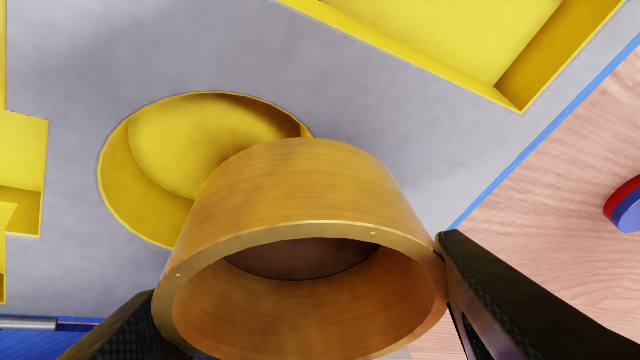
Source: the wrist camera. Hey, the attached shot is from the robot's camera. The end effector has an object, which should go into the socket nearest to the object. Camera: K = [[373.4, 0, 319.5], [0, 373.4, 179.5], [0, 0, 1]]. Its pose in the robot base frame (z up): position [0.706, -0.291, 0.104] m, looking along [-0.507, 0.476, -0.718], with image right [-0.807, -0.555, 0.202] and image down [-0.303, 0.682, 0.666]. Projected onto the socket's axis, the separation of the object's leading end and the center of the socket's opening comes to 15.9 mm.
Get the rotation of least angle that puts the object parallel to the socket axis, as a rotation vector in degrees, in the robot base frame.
[4, -5, 0]

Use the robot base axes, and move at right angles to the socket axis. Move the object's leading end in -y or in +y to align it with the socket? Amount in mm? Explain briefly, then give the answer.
Move right ≈ -19.6 mm, along [-0.84, -0.54, 0.00]
Move away from the camera ≈ 2.0 mm, along [-0.54, 0.84, 0.00]
y: -19.6 × -0.54 + 2.0 × 0.84 = 12.3 mm
Answer: +y, 12.3 mm

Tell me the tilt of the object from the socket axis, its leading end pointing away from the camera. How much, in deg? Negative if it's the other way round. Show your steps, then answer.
Leading end at (300, 217)
20 mm back along its center line: (305, 289)
If it were straight, that would be at (316, 288)
The difference has a component of 0.5 px away from the camera
At about 2.58 px/mm, that's 0.5 / 2.58 = 0.2 mm
Its tail end leans asin(0.2 / 20) = 1° that way, so its leading end points toward the camera
Answer: -1

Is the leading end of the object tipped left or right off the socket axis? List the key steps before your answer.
Leading end at (300, 217)
20 mm back along its center line: (305, 289)
If it were straight, that would be at (316, 288)
The difference has a component of 10.8 px left
At about 4.76 px/mm, that's 10.8 / 4.76 = 2.3 mm
Its tail end leans asin(2.3 / 20) = 7° that way, so its leading end points right
Answer: right

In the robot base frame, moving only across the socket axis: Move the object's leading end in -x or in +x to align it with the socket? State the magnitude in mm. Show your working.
Move right ≈ -19.6 mm, along [-0.84, -0.54, 0.00]
Move away from the camera ≈ 2.0 mm, along [-0.54, 0.84, 0.00]
x: -19.6 × -0.84 + 2.0 × -0.54 = 15.4 mm
Answer: +x, 15.4 mm

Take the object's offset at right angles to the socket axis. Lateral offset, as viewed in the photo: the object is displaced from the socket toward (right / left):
Right

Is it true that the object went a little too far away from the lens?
No

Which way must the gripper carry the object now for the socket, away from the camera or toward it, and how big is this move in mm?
Away from the camera, 2.0 mm.

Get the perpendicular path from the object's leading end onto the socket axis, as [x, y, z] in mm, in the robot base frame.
[15.3, 12.3, 0.0]

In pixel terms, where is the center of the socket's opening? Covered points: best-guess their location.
(220, 189)

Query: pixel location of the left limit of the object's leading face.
(196, 222)

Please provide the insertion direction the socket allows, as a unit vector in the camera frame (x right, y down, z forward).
[-0.20, -0.67, 0.72]

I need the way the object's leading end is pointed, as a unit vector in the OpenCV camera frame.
[-0.09, -0.68, 0.73]

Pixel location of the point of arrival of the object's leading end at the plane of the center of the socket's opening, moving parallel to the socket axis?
(291, 175)
